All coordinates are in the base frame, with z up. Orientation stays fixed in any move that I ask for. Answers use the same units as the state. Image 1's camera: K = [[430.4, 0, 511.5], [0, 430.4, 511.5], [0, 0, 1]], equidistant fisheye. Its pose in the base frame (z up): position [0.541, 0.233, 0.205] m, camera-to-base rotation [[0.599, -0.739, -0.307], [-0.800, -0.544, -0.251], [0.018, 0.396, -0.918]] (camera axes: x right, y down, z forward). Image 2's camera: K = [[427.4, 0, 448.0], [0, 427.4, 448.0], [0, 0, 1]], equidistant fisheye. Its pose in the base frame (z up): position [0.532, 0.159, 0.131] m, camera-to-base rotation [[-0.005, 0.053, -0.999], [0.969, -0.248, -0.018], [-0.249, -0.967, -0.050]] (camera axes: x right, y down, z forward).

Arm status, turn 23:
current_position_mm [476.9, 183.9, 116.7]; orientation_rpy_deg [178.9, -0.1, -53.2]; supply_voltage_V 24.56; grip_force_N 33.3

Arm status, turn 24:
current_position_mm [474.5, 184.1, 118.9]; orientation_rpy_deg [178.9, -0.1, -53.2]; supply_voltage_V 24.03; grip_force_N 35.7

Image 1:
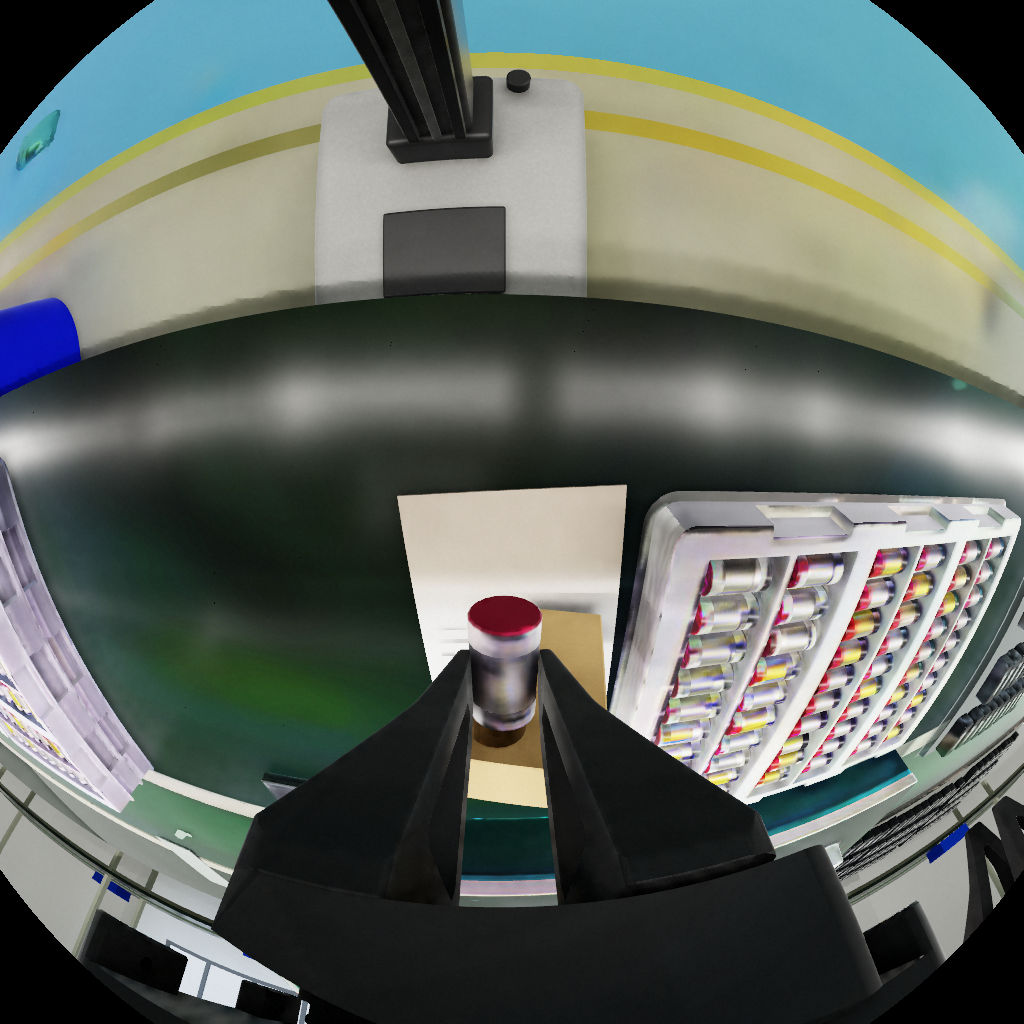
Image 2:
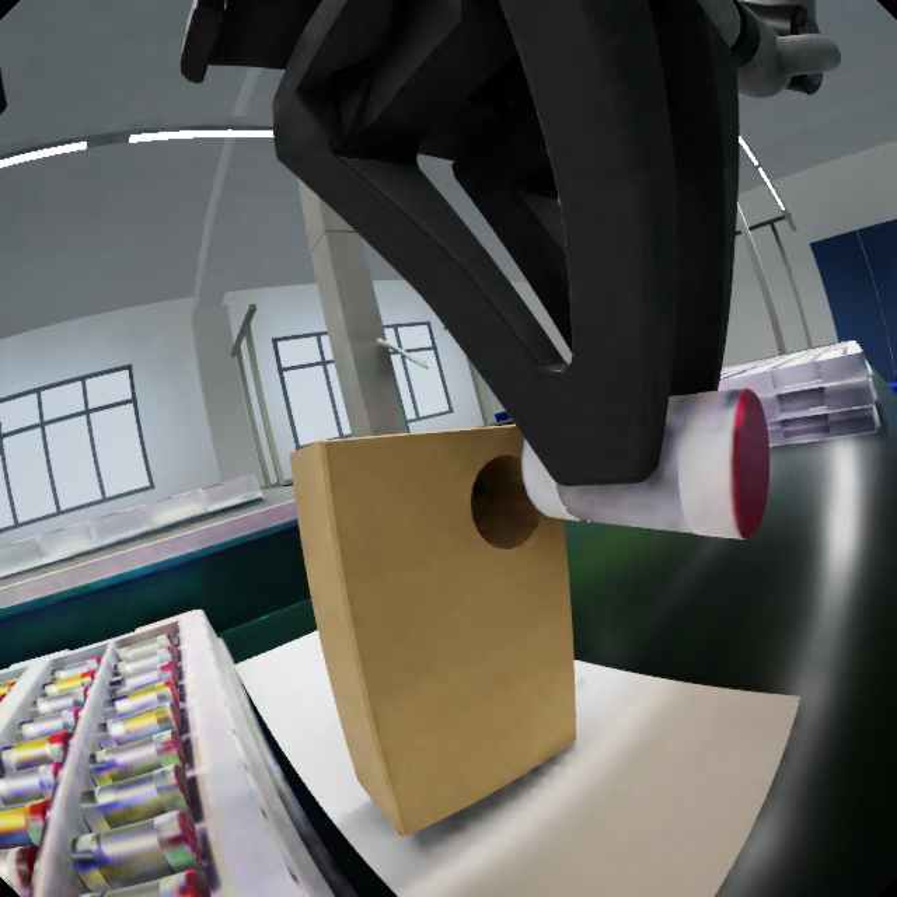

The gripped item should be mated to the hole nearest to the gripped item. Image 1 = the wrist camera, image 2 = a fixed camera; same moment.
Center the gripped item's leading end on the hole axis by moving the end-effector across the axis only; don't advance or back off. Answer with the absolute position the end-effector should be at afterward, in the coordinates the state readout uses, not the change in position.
[473.7, 185.3, 111.3]
